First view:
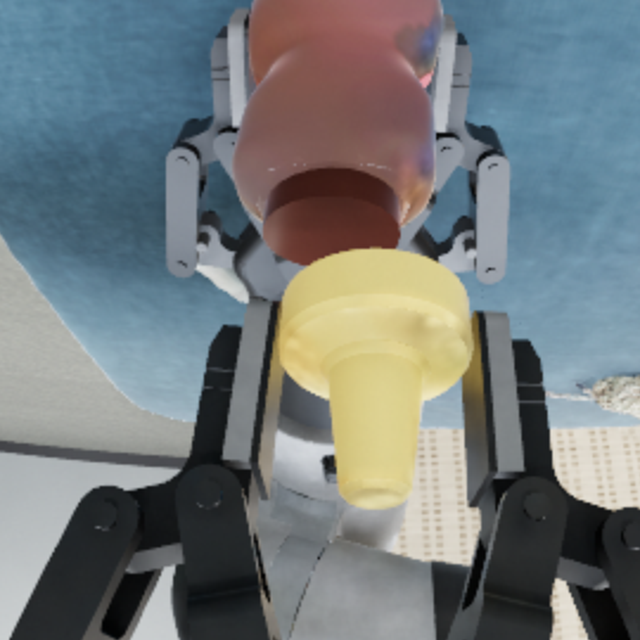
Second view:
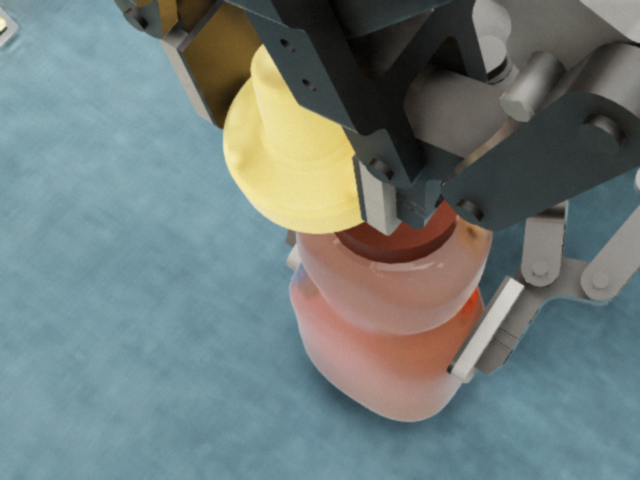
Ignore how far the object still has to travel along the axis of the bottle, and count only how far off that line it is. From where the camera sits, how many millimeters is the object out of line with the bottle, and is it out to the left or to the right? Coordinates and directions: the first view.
11.1 mm, to the right

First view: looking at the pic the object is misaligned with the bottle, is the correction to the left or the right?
to the left

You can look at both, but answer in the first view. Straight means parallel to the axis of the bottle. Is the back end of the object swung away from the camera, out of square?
No

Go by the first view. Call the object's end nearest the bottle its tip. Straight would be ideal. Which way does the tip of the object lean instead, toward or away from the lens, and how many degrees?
Away from the lens, 10.1°

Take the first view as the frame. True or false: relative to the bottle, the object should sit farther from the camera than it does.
True

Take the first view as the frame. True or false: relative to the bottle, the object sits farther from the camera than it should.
False
